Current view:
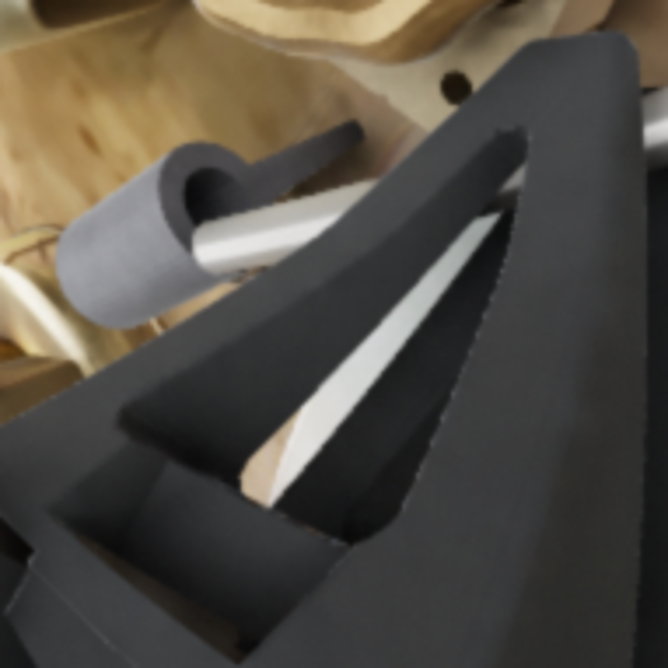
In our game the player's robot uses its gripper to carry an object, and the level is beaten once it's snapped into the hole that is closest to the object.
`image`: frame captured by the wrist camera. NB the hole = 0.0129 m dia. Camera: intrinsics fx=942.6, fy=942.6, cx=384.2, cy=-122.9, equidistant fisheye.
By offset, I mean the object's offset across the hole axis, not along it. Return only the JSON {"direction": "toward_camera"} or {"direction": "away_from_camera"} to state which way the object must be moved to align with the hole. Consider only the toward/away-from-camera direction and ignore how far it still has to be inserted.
{"direction": "away_from_camera"}
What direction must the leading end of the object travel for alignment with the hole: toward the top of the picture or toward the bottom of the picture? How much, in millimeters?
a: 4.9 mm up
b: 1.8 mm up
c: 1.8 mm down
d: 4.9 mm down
a
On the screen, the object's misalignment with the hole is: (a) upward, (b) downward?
(b) downward
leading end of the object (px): (208, 248)
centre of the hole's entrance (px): (218, 205)
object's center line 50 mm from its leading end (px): (491, 180)
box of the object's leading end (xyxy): [187, 222, 229, 275]
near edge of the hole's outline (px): (191, 220)
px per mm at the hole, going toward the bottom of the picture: 6.5
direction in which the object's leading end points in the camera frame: [-0.76, 0.40, 0.51]
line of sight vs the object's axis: 41°
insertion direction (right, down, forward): [-0.67, 0.57, 0.47]
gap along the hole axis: 1.3 mm
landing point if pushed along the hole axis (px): (203, 251)
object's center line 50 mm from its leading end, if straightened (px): (453, 103)
